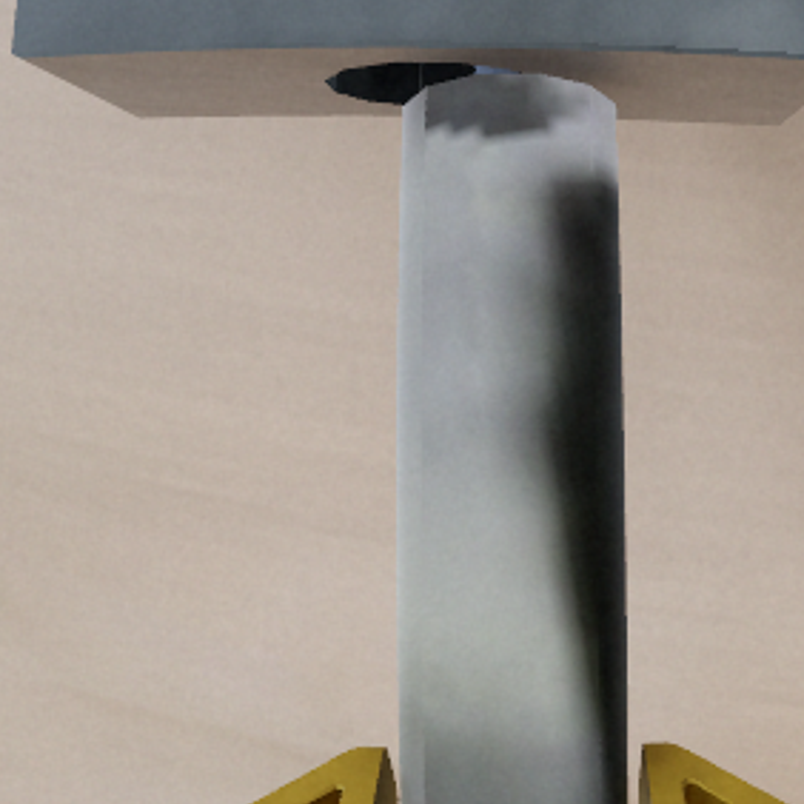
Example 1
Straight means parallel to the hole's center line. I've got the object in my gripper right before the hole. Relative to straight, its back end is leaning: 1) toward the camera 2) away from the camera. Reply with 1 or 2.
1
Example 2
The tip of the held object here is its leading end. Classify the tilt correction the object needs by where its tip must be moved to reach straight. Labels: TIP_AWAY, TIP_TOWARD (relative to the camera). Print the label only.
TIP_TOWARD
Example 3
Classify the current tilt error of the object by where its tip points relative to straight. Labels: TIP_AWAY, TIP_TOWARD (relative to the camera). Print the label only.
TIP_AWAY
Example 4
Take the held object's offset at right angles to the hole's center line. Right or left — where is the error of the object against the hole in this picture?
Right
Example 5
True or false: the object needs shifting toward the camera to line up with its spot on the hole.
False
